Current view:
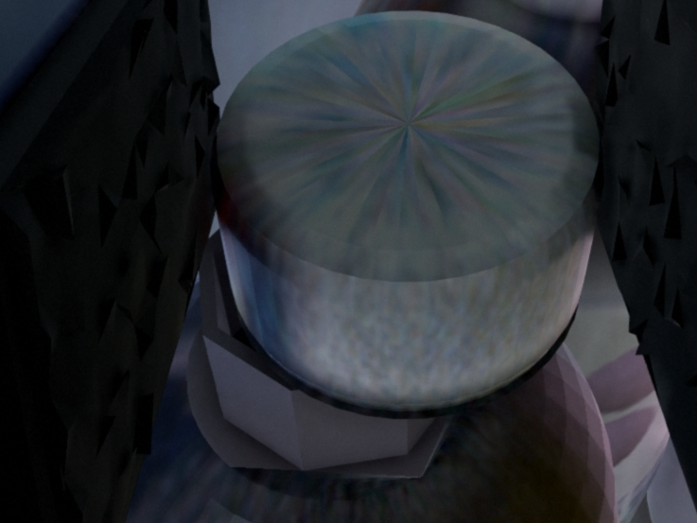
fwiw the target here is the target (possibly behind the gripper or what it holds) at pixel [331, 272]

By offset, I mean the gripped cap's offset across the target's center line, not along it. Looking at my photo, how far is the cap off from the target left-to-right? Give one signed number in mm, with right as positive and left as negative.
+7.1 mm
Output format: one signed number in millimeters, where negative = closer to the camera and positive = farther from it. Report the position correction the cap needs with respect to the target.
2.1
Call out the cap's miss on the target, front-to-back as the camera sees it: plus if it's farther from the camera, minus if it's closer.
-2.1 mm
